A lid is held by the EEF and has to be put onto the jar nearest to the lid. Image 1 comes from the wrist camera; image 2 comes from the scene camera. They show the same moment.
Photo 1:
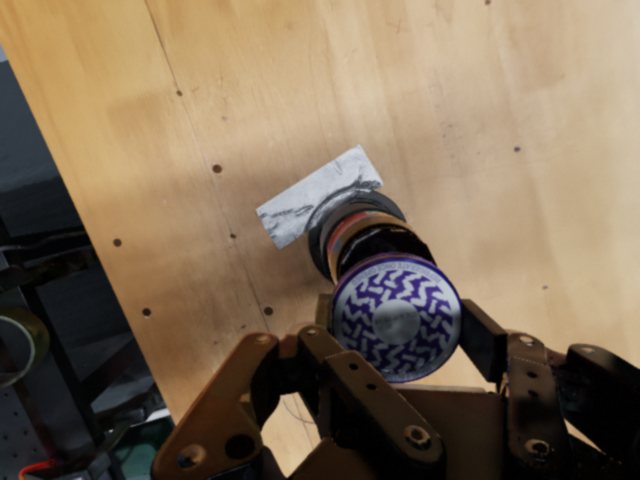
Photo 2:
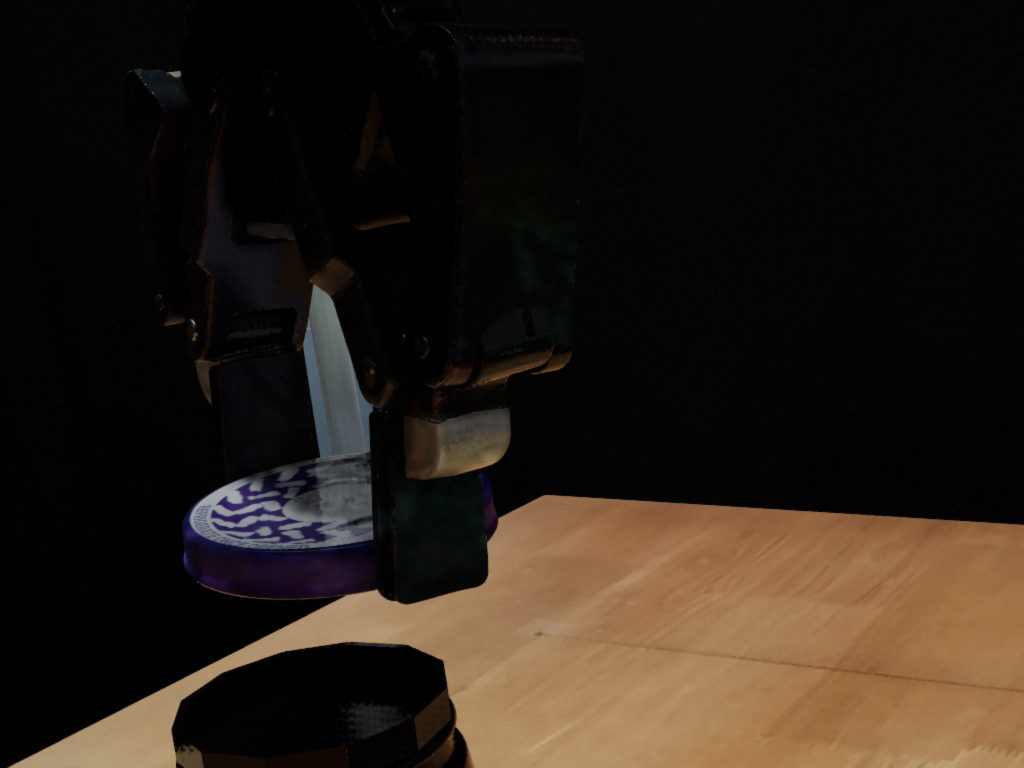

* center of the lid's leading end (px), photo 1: x=392, y=315
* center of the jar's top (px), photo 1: x=389, y=277
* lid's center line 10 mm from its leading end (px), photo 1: x=396, y=323
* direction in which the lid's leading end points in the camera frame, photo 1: [0.05, -0.16, 0.99]
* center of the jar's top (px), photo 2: x=311, y=693
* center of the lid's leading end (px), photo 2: x=343, y=538
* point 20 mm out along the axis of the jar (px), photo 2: x=298, y=607
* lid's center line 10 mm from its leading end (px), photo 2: x=337, y=494
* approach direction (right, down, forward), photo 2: [0.12, 0.98, 0.18]
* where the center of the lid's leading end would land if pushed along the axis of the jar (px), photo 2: x=364, y=685
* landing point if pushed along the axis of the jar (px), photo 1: x=379, y=293
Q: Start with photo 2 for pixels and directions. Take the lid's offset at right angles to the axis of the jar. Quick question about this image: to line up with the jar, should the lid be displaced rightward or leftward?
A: It should be displaced leftward.
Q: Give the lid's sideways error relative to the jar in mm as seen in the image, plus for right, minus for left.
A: +11.5 mm
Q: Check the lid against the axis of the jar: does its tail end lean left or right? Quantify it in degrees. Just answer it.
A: right, 1 degree
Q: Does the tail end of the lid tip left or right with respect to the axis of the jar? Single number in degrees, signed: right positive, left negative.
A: 1
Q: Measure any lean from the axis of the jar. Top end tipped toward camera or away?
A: toward
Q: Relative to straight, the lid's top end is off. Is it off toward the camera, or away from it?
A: toward
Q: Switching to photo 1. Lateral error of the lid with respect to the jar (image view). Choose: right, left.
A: Left
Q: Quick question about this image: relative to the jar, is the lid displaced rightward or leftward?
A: It's displaced leftward.
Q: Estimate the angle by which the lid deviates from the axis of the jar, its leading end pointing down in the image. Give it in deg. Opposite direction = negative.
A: 1
